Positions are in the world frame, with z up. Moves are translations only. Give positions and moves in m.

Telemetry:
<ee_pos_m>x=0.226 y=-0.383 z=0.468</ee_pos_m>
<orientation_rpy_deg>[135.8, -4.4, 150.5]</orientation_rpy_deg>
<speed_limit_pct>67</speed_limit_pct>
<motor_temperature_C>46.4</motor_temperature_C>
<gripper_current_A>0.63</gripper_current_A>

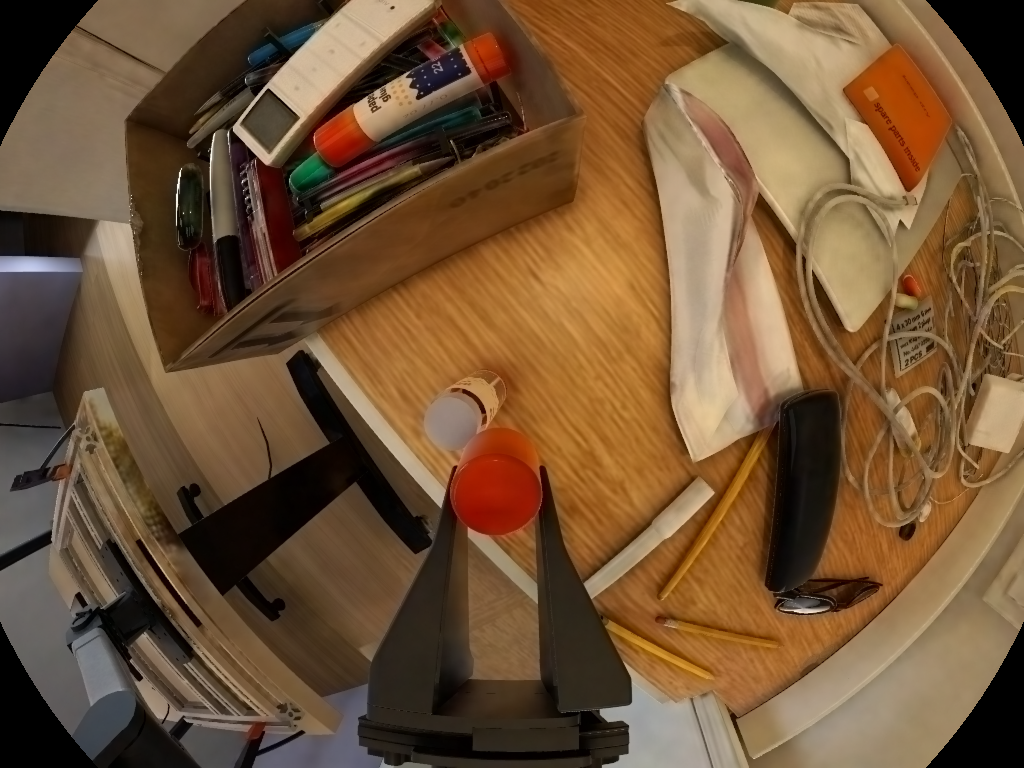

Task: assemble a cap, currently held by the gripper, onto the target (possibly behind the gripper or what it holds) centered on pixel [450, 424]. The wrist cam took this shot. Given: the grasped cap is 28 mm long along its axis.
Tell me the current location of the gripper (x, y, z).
x=0.226 y=-0.383 z=0.468
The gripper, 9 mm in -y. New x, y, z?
x=0.226 y=-0.392 z=0.468
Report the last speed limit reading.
67%
